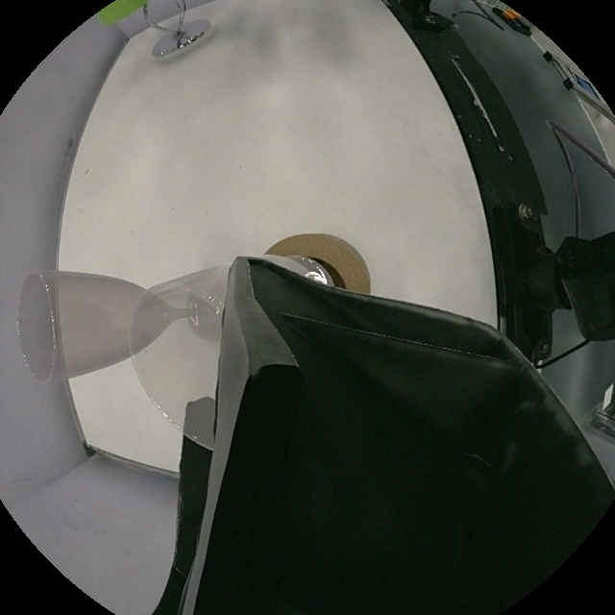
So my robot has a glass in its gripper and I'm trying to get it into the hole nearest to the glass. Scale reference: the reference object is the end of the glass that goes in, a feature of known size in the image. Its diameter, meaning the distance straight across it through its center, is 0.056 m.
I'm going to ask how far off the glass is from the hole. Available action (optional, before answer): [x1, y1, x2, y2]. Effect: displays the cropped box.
[110, 210, 390, 490]
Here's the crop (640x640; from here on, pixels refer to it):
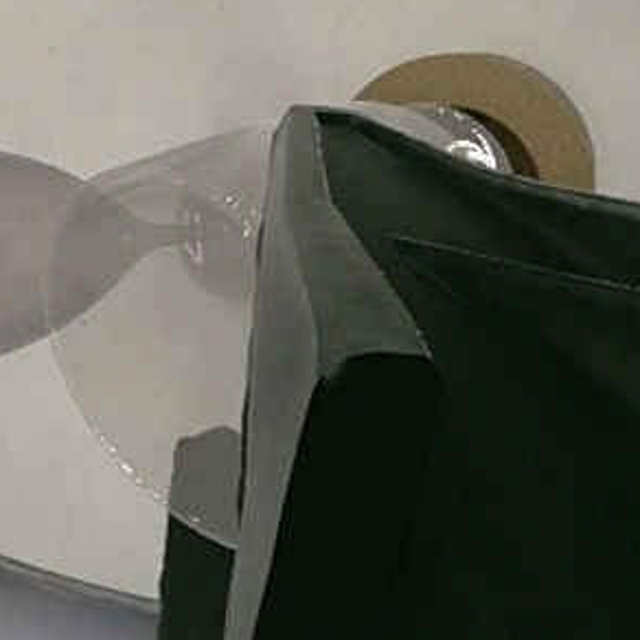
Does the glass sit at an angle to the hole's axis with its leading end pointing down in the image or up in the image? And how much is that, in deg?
1° up
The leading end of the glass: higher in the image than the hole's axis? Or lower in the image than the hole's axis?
higher
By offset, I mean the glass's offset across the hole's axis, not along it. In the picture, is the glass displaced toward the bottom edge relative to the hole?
No
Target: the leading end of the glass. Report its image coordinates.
(427, 192)
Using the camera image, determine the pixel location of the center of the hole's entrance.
(451, 197)
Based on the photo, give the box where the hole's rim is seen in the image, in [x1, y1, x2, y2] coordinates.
[367, 106, 542, 281]
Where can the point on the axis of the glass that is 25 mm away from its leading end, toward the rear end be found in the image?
(399, 216)
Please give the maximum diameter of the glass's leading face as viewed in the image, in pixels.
177
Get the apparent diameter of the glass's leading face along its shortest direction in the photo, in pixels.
162
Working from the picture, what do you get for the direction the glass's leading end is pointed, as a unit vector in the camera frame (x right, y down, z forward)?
[0.27, -0.30, 0.91]
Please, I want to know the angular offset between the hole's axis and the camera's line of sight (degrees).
21
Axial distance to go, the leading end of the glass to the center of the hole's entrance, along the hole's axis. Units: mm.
3 mm
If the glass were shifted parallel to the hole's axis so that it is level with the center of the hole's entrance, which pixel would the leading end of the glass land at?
(430, 190)
